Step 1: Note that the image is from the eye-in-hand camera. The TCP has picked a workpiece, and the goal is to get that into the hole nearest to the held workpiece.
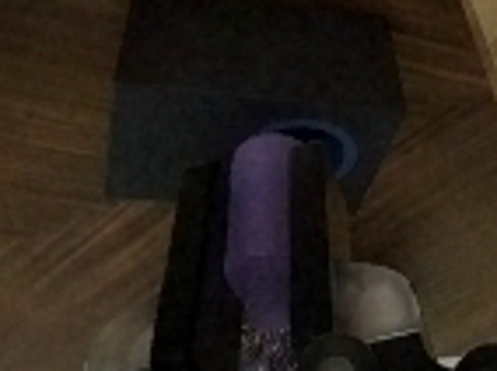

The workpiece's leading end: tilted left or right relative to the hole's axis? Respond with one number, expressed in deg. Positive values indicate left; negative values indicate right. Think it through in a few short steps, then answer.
Leading end at (272, 158)
30 mm back along its center line: (271, 303)
If it were straight, that would be at (275, 306)
The difference has a component of 4.0 px left
At about 5.73 px/mm, that's 4.0 / 5.73 = 0.7 mm
Its rear end leans asin(0.7 / 30) = 1° that way, so its leading end points right
So: -1
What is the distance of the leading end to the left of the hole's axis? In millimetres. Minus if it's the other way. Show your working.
Leading end at (272, 158), hole at (297, 157)
Gap along the axis ≈ 8.6 mm
Pushed straight in, it lands at (272, 124)
Its miss has a component of 24.4 px left
Scale that way ≈ 4.39 px/mm
Offset = 24.4 / 4.39 = 5.6 mm
So: 5.6
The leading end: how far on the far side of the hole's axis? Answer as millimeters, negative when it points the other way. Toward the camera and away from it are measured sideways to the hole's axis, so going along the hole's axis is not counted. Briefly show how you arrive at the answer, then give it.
Leading end at (272, 158), hole at (297, 157)
Gap along the axis ≈ 8.6 mm
Pushed straight in, it lands at (272, 124)
Its miss has a component of 33.8 px to the near side
Scale that way ≈ 2.73 px/mm
Offset = 33.8 / 2.73 = 12.4 mm
So: -12.4
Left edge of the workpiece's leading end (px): (233, 160)
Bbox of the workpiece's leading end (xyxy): [233, 132, 312, 183]
